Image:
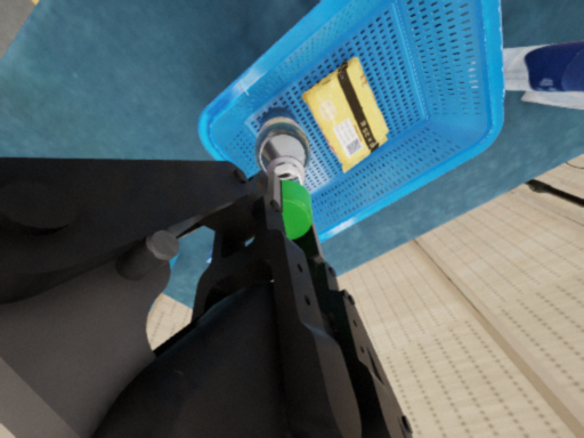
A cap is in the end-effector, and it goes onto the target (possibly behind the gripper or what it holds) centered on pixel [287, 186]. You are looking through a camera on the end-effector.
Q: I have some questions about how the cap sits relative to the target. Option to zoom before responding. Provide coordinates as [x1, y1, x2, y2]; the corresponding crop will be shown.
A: [200, 130, 320, 250]
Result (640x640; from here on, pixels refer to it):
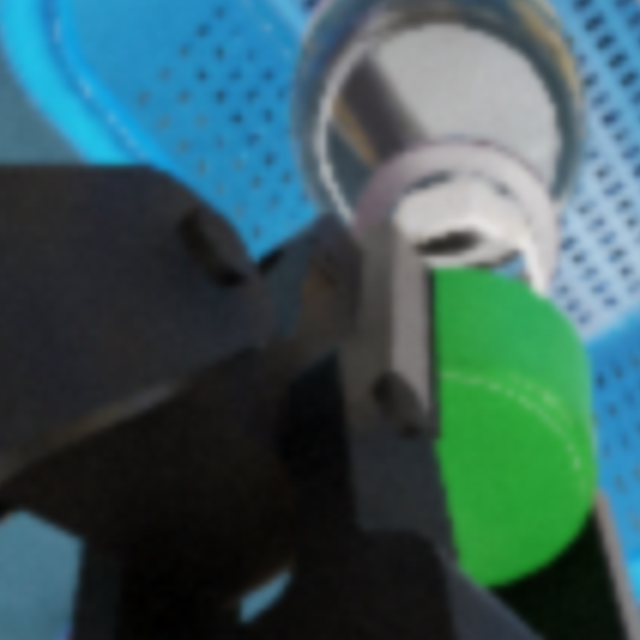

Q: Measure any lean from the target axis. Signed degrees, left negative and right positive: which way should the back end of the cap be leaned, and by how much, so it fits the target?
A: +7°

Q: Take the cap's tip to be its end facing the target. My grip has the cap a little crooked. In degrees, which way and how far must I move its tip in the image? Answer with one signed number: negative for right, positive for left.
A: 7°

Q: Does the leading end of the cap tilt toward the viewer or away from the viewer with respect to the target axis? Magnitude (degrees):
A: toward, 4 deg

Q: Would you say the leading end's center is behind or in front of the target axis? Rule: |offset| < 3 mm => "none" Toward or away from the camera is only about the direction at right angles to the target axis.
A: in front

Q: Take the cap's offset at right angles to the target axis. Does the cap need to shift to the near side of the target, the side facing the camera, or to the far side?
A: far
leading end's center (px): [459, 385]
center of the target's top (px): [463, 299]
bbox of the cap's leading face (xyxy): [329, 267, 590, 487]
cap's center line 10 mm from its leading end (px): [455, 437]
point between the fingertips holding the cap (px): [432, 434]
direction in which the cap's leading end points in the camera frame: [0.03, -0.62, 0.78]
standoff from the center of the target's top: 34.1 mm
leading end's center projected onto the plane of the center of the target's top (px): [446, 266]
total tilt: 8 deg
